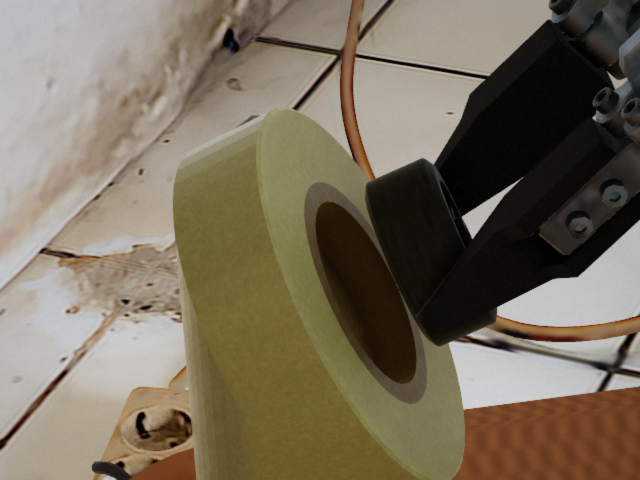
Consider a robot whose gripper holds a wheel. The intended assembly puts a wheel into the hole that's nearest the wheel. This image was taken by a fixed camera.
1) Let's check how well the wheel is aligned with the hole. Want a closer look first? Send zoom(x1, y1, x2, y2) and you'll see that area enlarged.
zoom(160, 90, 540, 470)
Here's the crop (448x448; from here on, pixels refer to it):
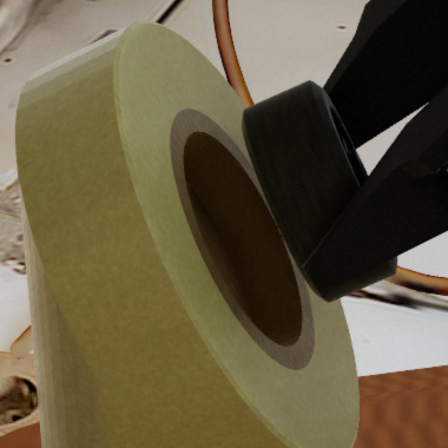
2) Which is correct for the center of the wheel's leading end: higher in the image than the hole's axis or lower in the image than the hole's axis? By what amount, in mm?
2 mm higher
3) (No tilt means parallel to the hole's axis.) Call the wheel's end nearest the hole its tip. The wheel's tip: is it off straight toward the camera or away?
Toward, by 12°.
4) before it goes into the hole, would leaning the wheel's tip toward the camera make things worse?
yes
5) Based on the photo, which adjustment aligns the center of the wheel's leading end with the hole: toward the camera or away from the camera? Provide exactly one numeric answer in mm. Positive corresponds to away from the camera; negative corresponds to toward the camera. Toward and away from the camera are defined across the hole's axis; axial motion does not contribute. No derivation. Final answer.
-3
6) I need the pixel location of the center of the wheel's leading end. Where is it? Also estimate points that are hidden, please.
(275, 211)
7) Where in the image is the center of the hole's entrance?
(244, 238)
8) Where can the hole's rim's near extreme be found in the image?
(210, 254)
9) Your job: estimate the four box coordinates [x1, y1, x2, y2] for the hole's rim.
[183, 132, 302, 346]
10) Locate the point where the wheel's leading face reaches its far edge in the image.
(283, 206)
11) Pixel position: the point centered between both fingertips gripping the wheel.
(298, 225)
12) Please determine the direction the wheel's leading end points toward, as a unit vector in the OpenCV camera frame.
[-0.91, 0.40, 0.12]
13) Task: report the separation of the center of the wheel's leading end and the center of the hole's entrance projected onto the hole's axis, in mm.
7
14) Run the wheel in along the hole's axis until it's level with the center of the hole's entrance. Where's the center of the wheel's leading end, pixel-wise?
(243, 225)
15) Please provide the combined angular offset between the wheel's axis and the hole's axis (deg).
12
